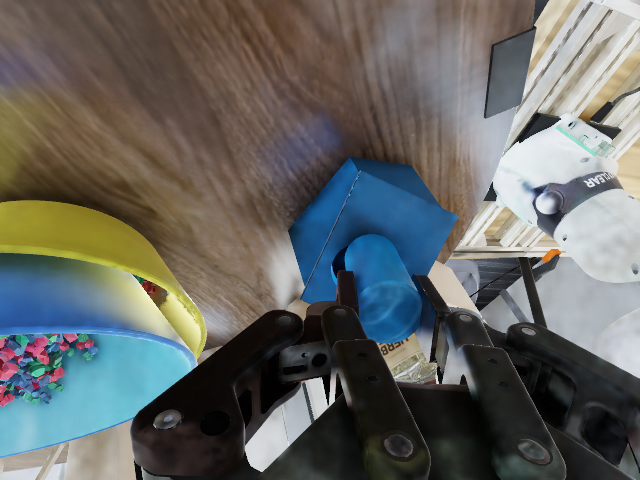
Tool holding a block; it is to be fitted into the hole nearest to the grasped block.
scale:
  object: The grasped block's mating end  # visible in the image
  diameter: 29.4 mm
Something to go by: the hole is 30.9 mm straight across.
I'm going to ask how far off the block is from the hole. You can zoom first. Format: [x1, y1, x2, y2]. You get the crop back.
[290, 190, 430, 330]
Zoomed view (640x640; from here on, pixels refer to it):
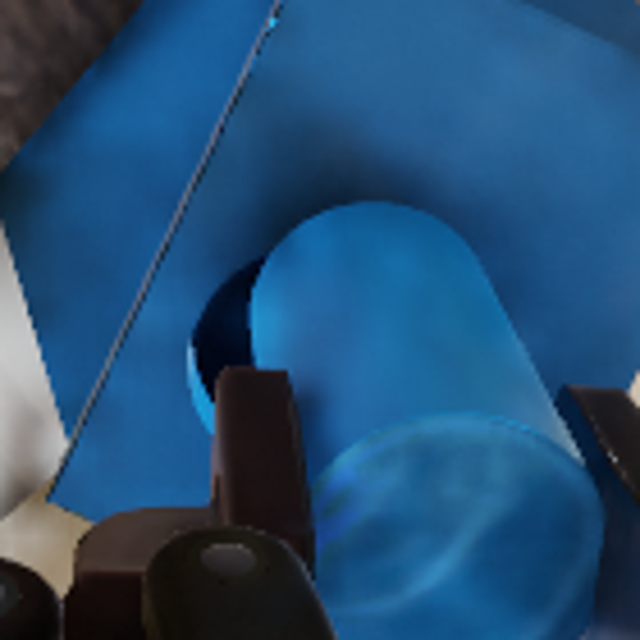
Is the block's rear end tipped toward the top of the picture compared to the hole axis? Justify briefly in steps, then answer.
Leading end at (369, 313)
50 mm back along its center line: (430, 509)
If it were straight, that would be at (409, 416)
The difference has a component of 95.9 px toward the bottom of the picture
At about 10.29 px/mm, that's 95.9 / 10.29 = 9.3 mm
Its rear end leans asin(9.3 / 50) = 11° that way, so its leading end points toward the top of the picture
So: no
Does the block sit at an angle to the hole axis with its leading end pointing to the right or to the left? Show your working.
Leading end at (369, 313)
50 mm back along its center line: (430, 509)
If it were straight, that would be at (409, 416)
The difference has a component of 24.8 px to the right
At about 10.69 px/mm, that's 24.8 / 10.69 = 2.3 mm
Its rear end leans asin(2.3 / 50) = 3° that way, so its leading end points to the left
So: left
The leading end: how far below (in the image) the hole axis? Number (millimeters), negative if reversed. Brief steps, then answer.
Leading end at (369, 313), hole at (310, 366)
Gap along the axis ≈ 5.4 mm
Pushed straight in, it lands at (365, 305)
Its miss has a component of 62.1 px toward the top of the picture
Scale that way ≈ 7.72 px/mm
Offset = 62.1 / 7.72 = 8.0 mm
So: -8.0
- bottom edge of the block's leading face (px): (364, 422)
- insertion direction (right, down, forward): [0.06, -0.14, 0.99]
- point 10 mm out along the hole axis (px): (313, 385)
